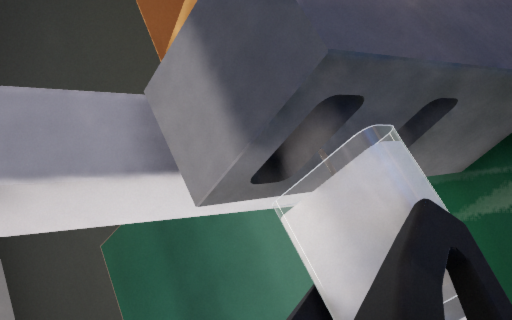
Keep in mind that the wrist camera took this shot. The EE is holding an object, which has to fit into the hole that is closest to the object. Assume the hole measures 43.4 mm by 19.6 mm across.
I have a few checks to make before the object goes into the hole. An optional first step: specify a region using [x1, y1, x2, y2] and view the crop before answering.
[150, 20, 450, 320]
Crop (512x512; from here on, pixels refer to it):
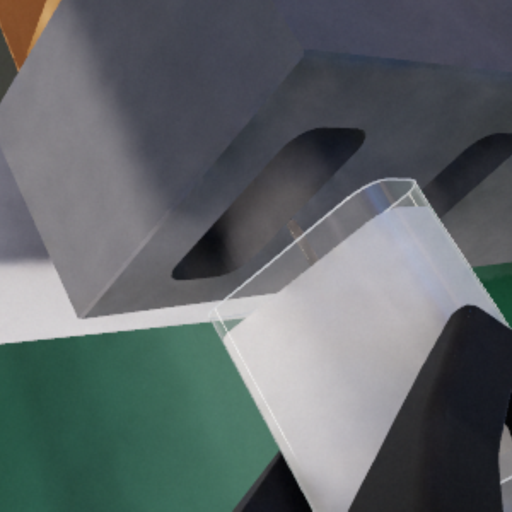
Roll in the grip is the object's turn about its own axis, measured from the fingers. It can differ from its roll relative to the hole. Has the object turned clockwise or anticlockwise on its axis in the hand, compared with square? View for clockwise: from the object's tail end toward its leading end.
Clockwise
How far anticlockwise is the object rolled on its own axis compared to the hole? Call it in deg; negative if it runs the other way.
-7
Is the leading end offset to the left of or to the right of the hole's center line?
Right
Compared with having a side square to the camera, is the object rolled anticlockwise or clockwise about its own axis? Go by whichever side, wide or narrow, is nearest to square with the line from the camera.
Anticlockwise
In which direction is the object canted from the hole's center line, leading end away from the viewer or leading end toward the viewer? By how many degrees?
Toward, 4 deg
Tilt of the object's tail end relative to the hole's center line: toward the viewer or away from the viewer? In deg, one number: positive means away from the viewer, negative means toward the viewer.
4
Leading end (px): (290, 221)
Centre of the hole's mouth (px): (265, 209)
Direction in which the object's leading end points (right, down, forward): [-0.45, -0.83, 0.34]
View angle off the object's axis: 72 deg
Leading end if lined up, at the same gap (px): (278, 232)
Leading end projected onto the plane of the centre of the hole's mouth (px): (277, 199)
